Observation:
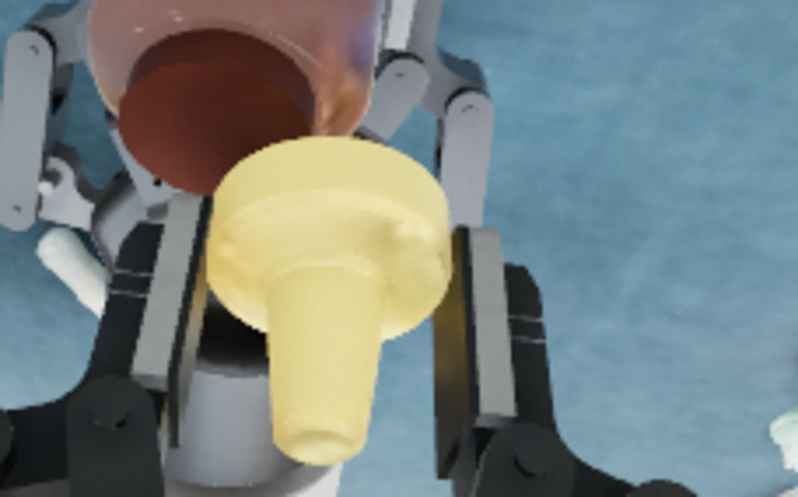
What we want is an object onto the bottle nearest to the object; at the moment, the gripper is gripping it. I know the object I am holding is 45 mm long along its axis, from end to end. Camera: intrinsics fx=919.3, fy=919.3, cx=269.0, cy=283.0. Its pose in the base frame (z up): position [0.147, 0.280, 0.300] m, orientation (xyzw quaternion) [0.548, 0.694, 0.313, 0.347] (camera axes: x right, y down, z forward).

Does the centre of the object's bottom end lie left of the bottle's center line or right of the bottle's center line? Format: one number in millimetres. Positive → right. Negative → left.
23.4

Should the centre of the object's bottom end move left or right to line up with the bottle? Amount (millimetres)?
23.4 mm left

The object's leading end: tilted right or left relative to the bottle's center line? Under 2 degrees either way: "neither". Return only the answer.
Left

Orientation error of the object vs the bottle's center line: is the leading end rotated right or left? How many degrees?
3 degrees left

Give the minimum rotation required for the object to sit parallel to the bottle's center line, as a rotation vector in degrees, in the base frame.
[3, 2, 0]

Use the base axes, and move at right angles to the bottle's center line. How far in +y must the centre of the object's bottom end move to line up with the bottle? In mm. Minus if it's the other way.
-23.3

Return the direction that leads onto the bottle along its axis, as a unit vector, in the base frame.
[0.00, 0.00, -1.00]
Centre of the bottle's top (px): (213, 138)
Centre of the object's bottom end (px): (329, 219)
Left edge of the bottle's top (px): (116, 120)
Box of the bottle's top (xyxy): [118, 62, 311, 201]
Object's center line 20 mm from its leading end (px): (324, 312)
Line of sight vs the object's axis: 50 degrees
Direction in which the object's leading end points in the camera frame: [0.08, -0.81, 0.58]
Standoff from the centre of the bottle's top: 14.6 mm
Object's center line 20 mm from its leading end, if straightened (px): (317, 313)
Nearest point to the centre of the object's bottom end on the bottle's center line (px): (199, 197)
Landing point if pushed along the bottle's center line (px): (337, 158)
